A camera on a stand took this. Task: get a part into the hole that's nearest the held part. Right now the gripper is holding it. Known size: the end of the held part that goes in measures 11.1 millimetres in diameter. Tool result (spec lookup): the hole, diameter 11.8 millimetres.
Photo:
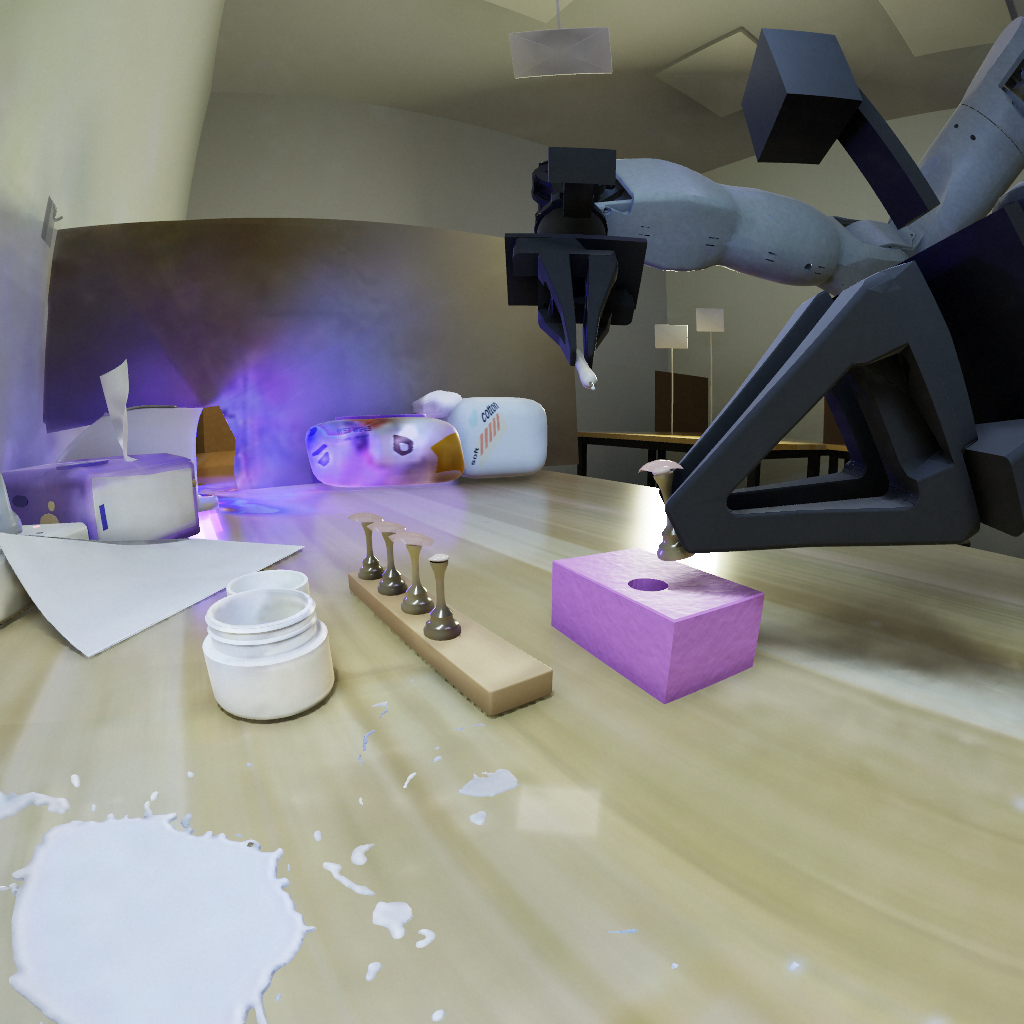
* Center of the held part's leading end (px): (677, 554)
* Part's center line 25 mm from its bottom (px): (661, 464)
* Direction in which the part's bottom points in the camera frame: [0.23, 0.96, 0.15]
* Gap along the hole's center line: 10 mm
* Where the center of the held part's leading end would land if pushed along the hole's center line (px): (674, 590)
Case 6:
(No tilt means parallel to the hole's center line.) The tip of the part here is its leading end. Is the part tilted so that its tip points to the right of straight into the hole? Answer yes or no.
yes
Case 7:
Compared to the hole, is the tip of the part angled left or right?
Right.
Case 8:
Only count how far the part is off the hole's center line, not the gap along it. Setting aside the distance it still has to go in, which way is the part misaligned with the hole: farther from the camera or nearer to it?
Nearer
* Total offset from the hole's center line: 9 mm
